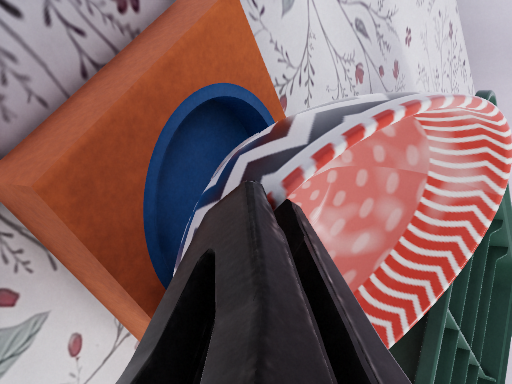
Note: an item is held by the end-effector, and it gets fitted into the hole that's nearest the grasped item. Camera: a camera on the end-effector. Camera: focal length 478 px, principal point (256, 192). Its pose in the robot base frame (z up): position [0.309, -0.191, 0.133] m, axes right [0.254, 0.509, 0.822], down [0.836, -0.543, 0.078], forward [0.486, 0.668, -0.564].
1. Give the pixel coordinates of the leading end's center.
(264, 186)

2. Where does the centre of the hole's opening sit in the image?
(229, 198)

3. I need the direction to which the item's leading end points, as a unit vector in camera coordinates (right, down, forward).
[-0.53, -0.56, 0.63]

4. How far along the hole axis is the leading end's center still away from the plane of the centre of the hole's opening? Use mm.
13.8 mm

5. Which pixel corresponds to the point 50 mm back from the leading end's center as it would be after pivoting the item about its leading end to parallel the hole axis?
(404, 198)

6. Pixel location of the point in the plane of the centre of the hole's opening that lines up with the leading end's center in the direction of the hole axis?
(233, 183)

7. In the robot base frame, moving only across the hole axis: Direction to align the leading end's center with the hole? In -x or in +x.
+x

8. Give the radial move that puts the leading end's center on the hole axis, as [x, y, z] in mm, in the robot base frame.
[3.8, -4.5, 0.0]

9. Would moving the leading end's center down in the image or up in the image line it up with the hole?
Down

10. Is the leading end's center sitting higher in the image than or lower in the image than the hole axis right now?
Higher

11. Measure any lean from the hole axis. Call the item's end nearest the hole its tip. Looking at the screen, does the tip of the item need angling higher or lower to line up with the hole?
Lower

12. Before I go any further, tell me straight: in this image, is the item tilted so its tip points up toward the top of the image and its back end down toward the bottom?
Yes

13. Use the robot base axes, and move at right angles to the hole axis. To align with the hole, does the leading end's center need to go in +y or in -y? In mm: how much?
-y, 4.5 mm

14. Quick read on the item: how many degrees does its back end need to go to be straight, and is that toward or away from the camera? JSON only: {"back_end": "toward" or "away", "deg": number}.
{"back_end": "away", "deg": 13}

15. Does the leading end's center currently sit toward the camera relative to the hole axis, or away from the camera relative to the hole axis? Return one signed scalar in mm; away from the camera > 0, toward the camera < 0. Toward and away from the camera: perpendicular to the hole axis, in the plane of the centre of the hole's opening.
1.4

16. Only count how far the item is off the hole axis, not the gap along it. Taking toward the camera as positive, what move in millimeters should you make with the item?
1.4 mm

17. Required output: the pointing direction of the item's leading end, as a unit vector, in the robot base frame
[-0.30, 0.46, -0.84]

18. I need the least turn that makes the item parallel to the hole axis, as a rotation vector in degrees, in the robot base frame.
[-28, -18, 0]
